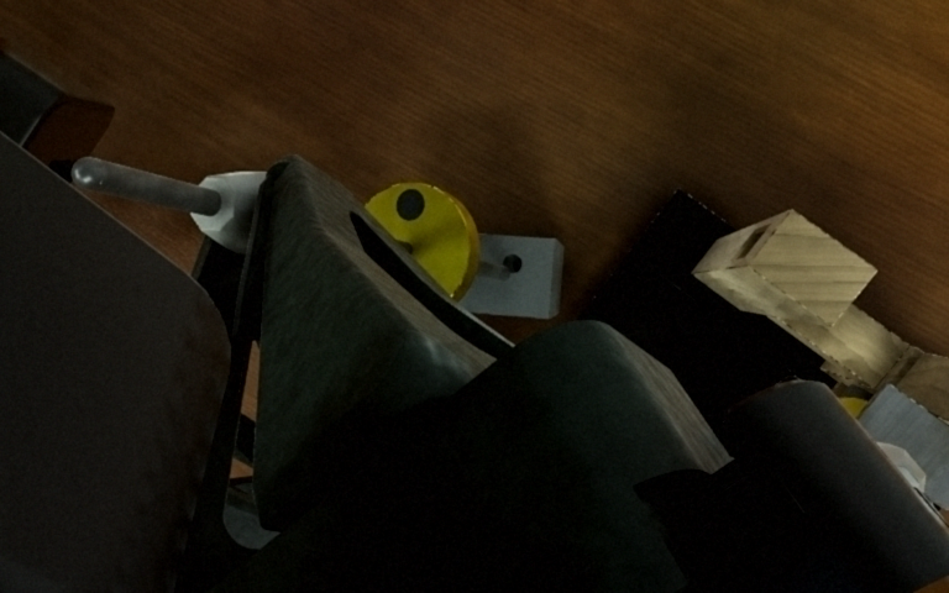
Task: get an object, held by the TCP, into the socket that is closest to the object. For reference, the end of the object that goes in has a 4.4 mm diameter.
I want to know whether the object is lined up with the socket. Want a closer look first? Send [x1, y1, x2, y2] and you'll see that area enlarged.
[420, 200, 550, 330]
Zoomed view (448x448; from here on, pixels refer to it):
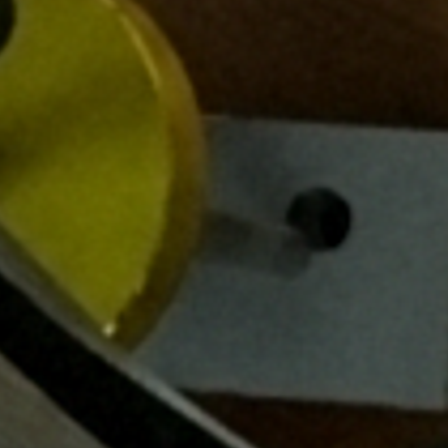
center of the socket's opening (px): (318, 219)
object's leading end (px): (302, 258)
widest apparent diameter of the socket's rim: 67 px
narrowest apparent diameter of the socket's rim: 65 px
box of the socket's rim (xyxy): [285, 186, 351, 253]
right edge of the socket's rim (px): (351, 219)
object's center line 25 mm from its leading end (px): (188, 231)
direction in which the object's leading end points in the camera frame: [0.38, 0.06, 0.92]
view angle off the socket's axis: 7 degrees
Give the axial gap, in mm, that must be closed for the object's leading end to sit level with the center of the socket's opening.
Unclear from nearly end-on: about 0 to 8 mm. A side view would help.
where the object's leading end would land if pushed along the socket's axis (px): (304, 259)
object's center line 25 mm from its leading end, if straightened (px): (262, 254)
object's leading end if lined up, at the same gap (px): (316, 219)
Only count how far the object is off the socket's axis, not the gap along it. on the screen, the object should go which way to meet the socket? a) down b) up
b
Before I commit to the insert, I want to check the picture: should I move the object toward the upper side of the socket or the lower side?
Move it toward the upper side in the picture.
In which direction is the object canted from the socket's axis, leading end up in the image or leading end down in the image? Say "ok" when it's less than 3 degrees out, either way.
down
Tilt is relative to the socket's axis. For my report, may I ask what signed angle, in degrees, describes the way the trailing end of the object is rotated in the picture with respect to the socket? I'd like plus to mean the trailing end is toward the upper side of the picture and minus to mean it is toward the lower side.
+4°
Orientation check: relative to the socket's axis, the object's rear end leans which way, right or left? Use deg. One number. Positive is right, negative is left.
-13
